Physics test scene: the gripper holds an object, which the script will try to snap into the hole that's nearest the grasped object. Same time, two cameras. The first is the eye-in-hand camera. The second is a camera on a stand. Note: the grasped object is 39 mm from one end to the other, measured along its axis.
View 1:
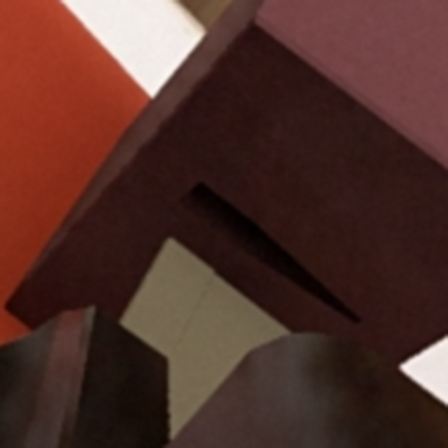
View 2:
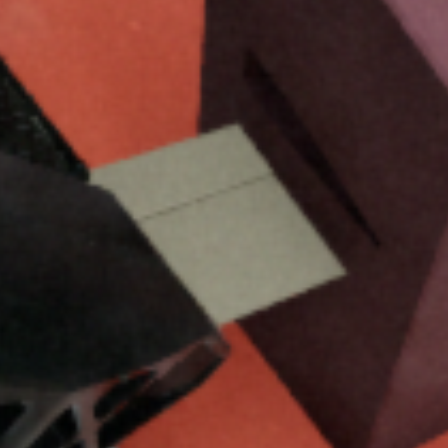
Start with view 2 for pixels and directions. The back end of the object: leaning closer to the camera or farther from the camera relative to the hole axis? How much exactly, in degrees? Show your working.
Leading end at (292, 200)
10 mm back along its center line: (212, 229)
If it were straight, that would be at (212, 230)
The difference has a component of 0.5 px closer to the camera
At about 3.5 px/mm, that's 0.5 / 3.5 = 0.1 mm
Its back end leans asin(0.1 / 10) = 1° that way, so its leading end points farther from the camera
Final answer: closer, 1 degree

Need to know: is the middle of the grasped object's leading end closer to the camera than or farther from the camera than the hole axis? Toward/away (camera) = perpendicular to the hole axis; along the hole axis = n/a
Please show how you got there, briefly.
View 2: leading end at (292, 200), hole at (313, 155)
View 1: leading end at (236, 291), hole at (273, 256)
Let g be the gap along the axis, d the offset away from view 2's camera, and s the offset downward in view 2
s ≈ 3.3 mm
In view 2 it looks 4.2 mm out along the axis: 0.89 g + 0.45 d - 0.01 s = 4.2
In view 1 it looks -2.2 mm across the axis (right is positive): -0.71 d + 0.7 s = -2.2
Solving: g = 1.5 mm, d = 6.4 mm
Final answer: farther

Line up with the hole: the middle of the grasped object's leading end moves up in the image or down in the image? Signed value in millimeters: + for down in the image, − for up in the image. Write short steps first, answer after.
Leading end at (292, 200), hole at (313, 155)
Gap along the axis ≈ 1.5 mm
Pushed straight in, it lands at (303, 196)
Its miss has a component of 35.3 px down in the image
Scale that way ≈ 10.59 px/mm
Offset = 35.3 / 10.59 = 3.3 mm
Final answer: -3.3
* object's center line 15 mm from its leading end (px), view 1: (181, 405)
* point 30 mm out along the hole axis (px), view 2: (43, 251)
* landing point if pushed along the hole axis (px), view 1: (241, 280)
